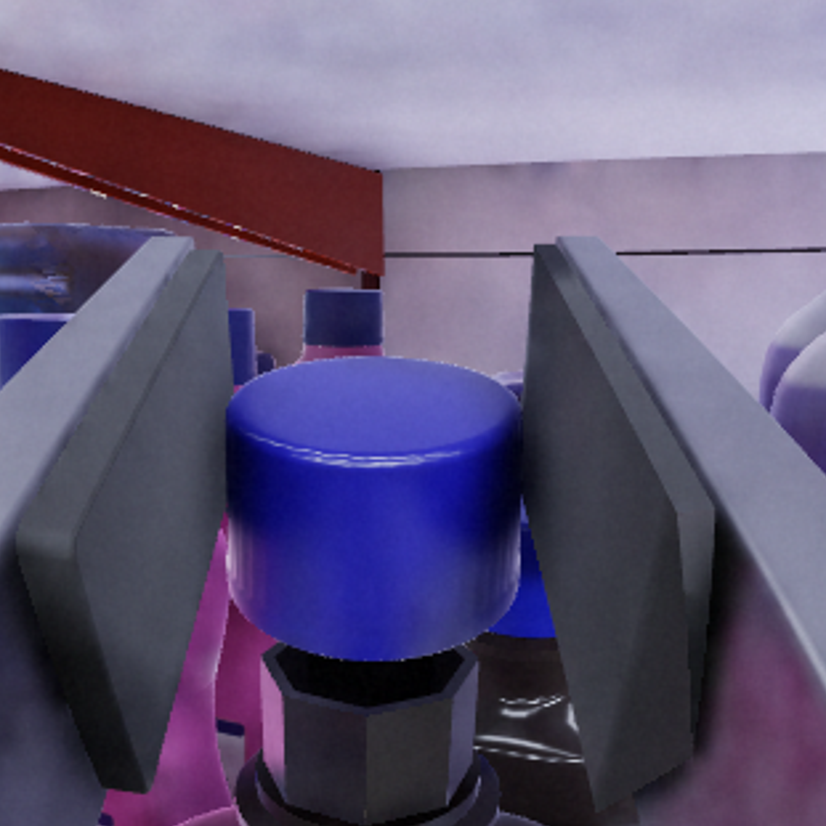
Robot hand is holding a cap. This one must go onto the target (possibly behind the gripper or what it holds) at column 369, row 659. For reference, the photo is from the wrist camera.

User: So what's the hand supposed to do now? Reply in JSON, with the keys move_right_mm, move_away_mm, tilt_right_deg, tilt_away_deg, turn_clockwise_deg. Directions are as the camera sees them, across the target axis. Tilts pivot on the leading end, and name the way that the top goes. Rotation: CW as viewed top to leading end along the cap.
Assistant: {"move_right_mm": -0.3, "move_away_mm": 3.0, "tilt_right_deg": 0, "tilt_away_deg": 11, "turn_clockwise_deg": 0}
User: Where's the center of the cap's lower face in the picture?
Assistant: [373, 573]
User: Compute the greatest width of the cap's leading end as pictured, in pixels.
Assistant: 290 px
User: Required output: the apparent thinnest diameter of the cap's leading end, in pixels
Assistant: 155 px
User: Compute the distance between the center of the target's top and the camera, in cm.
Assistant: 8.9 cm
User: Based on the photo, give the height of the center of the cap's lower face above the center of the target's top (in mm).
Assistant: 12 mm
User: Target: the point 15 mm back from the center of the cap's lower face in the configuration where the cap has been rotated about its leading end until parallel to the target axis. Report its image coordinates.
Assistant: [374, 428]
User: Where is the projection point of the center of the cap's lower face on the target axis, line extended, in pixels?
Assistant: [370, 562]
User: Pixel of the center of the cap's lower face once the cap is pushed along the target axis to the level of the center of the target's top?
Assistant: [372, 672]
